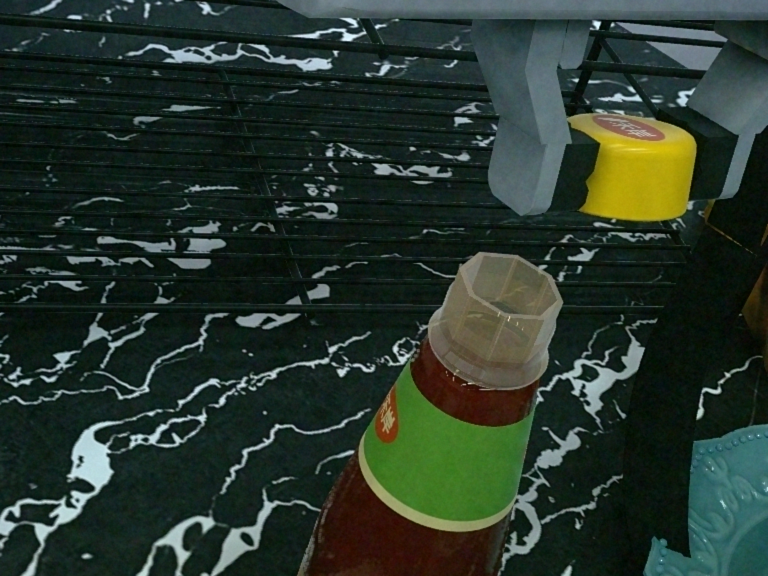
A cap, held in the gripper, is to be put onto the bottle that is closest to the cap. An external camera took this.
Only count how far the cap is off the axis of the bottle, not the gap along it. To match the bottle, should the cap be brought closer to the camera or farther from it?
Closer

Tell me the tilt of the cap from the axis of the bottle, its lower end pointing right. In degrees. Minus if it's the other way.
14

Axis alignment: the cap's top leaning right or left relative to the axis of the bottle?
left

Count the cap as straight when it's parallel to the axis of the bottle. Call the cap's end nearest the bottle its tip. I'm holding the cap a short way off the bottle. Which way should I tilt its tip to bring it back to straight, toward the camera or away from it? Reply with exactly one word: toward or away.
away

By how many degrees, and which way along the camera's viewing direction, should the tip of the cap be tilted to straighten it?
15° away from the camera

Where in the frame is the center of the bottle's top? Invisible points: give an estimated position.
(511, 285)

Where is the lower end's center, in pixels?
(616, 200)

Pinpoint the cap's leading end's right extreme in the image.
(686, 211)

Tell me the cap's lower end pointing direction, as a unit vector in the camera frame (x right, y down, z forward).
[-0.09, 0.94, 0.34]

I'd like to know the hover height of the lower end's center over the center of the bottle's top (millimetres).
28.1 mm

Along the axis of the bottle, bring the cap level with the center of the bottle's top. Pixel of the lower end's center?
(575, 294)

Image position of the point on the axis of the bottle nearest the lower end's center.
(549, 189)
